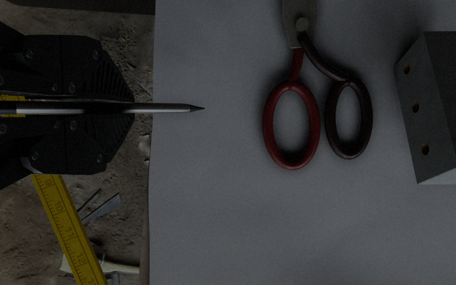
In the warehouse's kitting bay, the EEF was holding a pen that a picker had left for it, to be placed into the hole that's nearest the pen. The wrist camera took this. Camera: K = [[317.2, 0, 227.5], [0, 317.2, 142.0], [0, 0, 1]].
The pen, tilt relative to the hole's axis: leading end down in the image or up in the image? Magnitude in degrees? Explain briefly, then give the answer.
Leading end at (204, 108)
50 mm back along its center line: (139, 108)
If it were straight, that would be at (138, 108)
The difference has a component of 0.7 px up in the image
At about 1.41 px/mm, that's 0.7 / 1.41 = 0.5 mm
Its rear end leans asin(0.5 / 50) = 1° that way, so its leading end points down in the image
Answer: 1° down
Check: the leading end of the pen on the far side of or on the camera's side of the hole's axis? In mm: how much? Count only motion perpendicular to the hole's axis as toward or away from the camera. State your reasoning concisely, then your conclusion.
Leading end at (204, 108), hole at (415, 106)
Gap along the axis ≈ 156.7 mm
Pushed straight in, it lands at (412, 107)
Its miss has a component of 2.6 px away from the camera
Scale that way ≈ 0.76 px/mm
Offset = 2.6 / 0.76 = 3.4 mm
Answer: 3.4 mm to the far side
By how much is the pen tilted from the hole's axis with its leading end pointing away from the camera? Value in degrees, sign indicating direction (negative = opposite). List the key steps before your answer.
If it were straight, the pen would be seen about 95° from end-on
It's seen about 60° from end-on
Its rear end leans 95 - 60 = 35° towards the camera, so its leading end points away from the camera
Answer: 35
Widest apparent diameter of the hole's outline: 12 px
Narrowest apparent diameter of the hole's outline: 7 px
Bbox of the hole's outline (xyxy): [412, 100, 419, 112]
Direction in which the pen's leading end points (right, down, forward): [0.83, -0.06, 0.56]
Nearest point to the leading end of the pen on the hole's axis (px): (204, 108)
